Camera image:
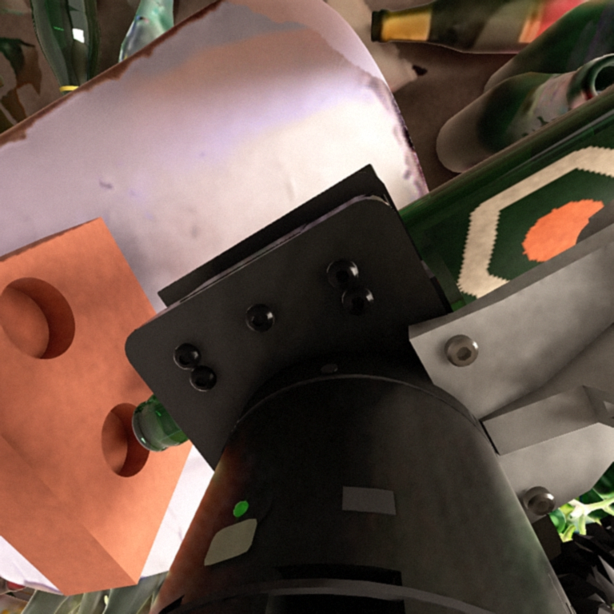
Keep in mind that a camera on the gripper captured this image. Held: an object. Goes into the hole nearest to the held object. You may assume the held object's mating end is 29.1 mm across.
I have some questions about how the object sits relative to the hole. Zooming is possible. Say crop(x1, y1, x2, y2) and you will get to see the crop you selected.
crop(60, 360, 220, 520)
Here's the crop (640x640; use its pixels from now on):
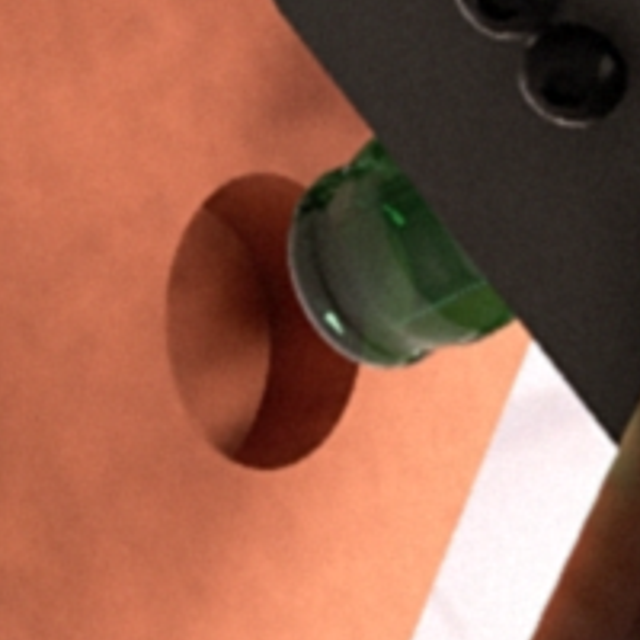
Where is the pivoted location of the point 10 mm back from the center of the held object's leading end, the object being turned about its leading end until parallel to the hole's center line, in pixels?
(428, 257)
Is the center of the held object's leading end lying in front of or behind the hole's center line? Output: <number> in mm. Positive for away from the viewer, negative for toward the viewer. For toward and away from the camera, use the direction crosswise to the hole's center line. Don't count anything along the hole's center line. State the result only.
9.7
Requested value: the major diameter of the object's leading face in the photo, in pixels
206
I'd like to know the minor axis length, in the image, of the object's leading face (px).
133
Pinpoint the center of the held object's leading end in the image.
(359, 273)
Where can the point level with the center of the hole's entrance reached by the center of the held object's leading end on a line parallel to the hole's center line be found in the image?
(321, 283)
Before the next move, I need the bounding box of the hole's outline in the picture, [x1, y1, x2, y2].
[165, 173, 363, 470]
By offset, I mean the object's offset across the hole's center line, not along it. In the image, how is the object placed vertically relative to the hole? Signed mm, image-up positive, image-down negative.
+2.5 mm
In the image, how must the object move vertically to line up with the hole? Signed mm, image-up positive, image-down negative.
-2.5 mm
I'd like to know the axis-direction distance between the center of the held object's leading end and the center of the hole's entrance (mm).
5.5
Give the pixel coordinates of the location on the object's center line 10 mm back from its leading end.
(423, 239)
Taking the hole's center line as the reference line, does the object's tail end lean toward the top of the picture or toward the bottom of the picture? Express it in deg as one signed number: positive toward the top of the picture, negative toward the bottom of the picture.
13
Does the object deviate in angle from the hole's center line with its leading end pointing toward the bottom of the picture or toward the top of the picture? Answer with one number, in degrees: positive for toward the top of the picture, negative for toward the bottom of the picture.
-13
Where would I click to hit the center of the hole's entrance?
(272, 316)
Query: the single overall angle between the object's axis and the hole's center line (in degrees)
13
